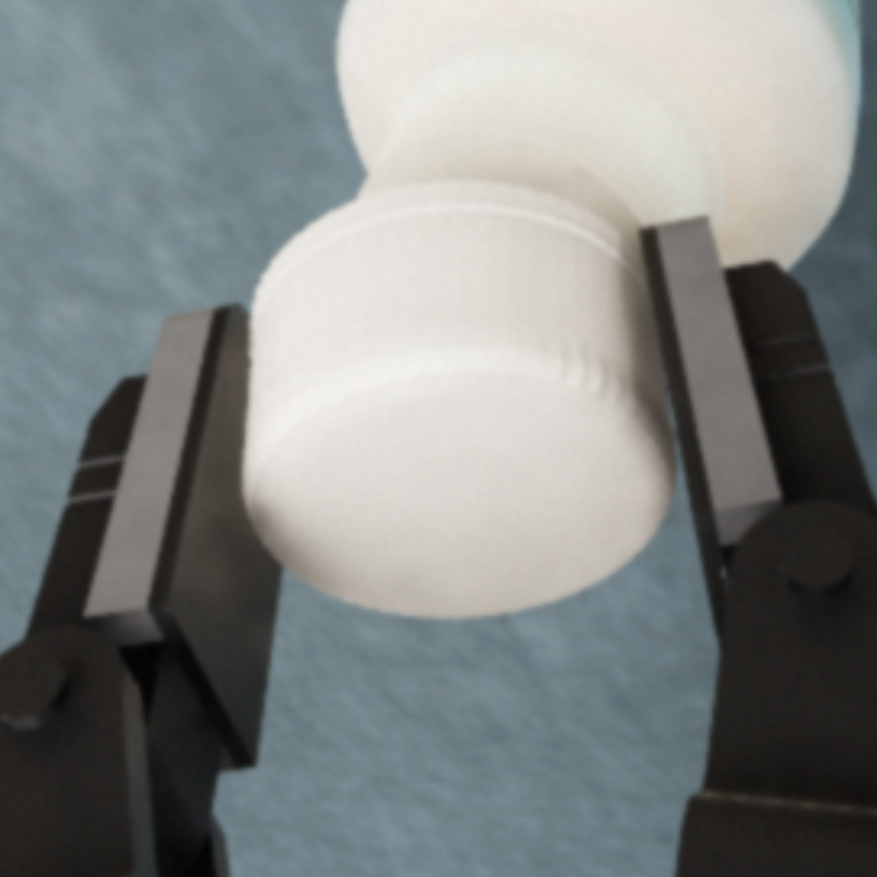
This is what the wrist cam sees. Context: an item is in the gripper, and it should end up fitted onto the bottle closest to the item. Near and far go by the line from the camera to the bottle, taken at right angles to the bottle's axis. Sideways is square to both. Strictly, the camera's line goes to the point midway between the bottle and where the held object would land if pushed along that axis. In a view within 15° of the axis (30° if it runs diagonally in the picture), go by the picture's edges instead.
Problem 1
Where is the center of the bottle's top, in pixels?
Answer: (503, 271)
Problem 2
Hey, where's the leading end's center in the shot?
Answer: (456, 327)
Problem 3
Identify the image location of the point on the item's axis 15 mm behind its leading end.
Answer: (460, 451)
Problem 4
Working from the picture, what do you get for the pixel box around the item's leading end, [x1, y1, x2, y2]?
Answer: [252, 179, 656, 451]
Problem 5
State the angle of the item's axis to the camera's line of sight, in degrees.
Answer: 48
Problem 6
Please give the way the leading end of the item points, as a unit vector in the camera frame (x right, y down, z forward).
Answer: [-0.07, -0.66, 0.75]
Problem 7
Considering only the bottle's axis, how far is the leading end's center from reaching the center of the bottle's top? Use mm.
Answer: 9.9 mm
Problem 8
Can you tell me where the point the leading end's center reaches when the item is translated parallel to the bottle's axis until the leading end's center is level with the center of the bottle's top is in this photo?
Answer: (487, 266)
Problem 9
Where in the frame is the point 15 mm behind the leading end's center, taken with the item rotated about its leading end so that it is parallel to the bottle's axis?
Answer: (400, 433)
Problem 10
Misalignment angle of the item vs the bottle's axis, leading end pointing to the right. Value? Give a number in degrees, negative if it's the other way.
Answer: -22
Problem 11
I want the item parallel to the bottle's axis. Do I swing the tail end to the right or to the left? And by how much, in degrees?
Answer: 22° left
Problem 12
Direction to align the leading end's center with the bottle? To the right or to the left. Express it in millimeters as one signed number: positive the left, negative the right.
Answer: -1.7
